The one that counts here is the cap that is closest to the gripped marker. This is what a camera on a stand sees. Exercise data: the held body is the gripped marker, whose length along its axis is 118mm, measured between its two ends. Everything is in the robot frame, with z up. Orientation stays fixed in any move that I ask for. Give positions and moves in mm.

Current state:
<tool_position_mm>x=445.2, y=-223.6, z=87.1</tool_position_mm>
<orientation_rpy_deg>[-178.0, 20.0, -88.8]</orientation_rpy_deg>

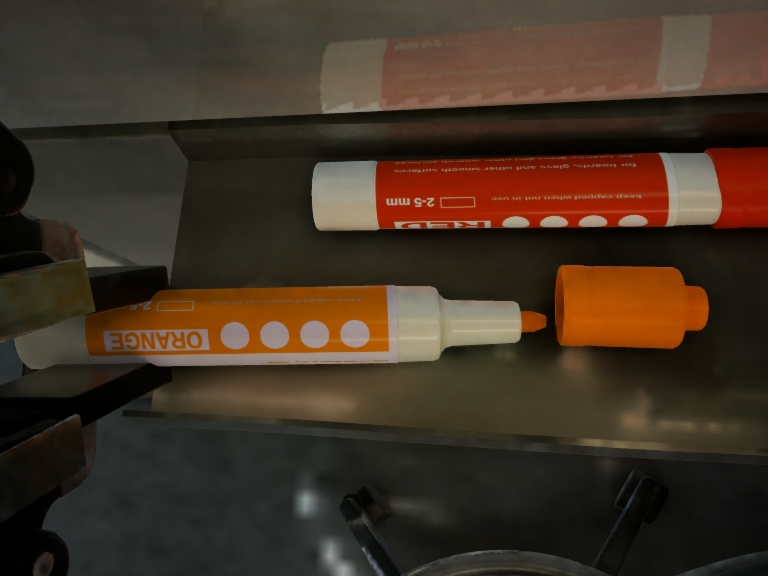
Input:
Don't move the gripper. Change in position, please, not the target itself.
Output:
x=0.0, y=0.0, z=0.0
